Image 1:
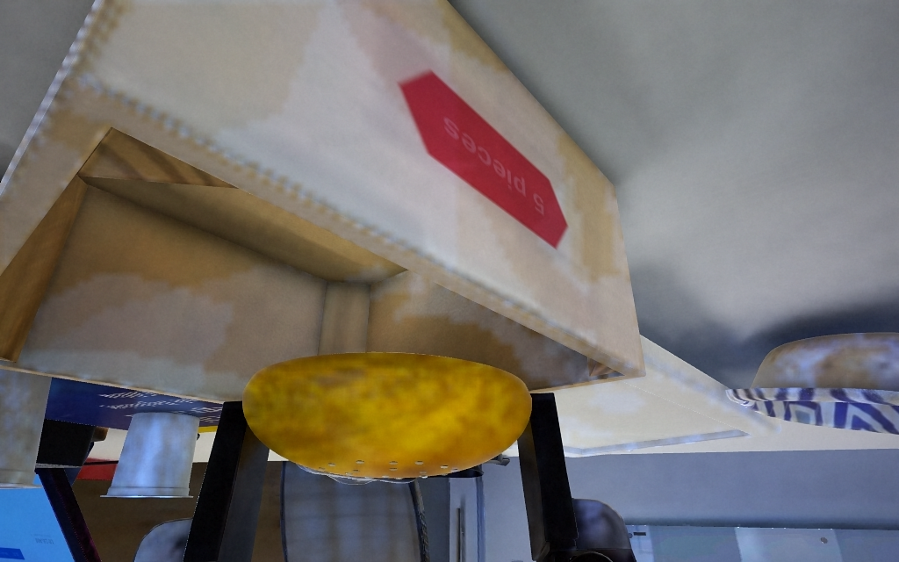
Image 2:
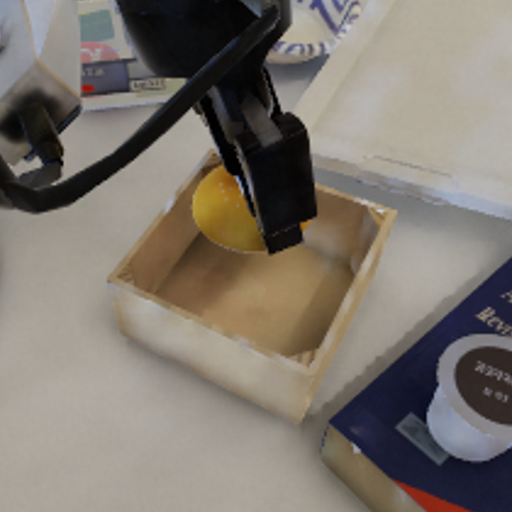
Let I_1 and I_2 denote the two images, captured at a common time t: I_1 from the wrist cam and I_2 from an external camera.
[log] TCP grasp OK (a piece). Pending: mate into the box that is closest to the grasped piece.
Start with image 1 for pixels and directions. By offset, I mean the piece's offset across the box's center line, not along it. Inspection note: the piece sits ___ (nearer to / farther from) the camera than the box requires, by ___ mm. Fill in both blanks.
Farther from, 3 mm
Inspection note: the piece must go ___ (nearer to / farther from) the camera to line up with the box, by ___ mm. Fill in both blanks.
Nearer to, 3 mm
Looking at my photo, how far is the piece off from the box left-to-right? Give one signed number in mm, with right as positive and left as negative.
+25 mm
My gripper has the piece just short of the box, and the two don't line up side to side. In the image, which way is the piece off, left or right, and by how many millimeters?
Right, 25 mm
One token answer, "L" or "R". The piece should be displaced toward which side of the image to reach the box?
L
